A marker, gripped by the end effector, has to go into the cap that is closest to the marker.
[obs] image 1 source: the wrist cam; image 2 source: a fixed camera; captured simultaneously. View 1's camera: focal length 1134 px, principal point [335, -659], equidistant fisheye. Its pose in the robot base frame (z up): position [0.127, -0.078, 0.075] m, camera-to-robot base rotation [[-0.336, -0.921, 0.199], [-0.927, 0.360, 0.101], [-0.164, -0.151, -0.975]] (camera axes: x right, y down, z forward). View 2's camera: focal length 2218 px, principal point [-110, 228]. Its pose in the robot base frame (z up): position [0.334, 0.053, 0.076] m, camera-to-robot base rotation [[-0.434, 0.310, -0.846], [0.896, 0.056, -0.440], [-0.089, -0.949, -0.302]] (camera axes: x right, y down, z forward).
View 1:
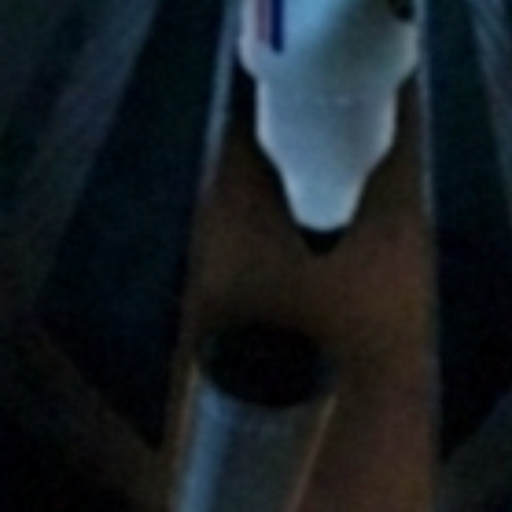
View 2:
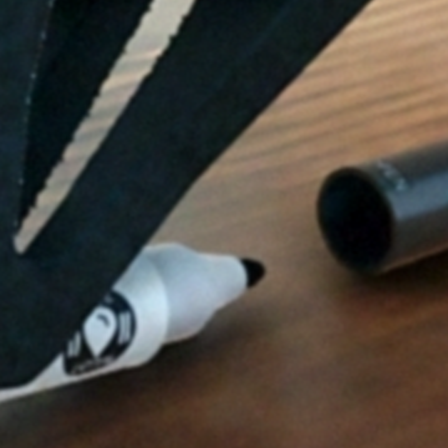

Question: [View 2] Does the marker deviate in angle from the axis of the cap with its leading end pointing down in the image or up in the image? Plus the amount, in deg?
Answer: Down, 3 degrees
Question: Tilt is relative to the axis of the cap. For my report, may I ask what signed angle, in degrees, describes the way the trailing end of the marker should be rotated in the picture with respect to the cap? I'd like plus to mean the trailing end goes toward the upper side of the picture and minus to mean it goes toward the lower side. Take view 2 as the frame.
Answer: -3°
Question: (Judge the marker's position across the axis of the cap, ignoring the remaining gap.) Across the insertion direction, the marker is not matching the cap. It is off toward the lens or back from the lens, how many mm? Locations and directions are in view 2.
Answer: Back from the lens, 3 mm.
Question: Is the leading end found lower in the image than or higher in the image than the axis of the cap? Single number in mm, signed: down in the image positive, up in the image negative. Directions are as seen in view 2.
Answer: 2
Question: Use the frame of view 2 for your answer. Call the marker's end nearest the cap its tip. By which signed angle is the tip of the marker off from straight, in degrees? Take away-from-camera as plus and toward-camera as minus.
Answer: +10°
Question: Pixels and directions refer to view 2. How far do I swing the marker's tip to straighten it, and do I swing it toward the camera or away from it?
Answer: 10°, toward the camera
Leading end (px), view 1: [321, 253]
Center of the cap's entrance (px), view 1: [268, 363]
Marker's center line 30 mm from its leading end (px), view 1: [329, 32]
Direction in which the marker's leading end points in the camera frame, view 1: [-0.03, 1.00, -0.03]
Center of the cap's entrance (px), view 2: [356, 221]
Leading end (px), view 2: [261, 269]
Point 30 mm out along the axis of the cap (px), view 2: [190, 275]
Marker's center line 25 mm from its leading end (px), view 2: [135, 300]
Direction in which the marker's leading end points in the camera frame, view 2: [0.75, -0.15, 0.64]
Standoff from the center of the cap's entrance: 16 mm
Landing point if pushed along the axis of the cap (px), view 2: [345, 241]
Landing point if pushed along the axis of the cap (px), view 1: [295, 349]
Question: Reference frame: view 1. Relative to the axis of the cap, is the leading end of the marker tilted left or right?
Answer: Right
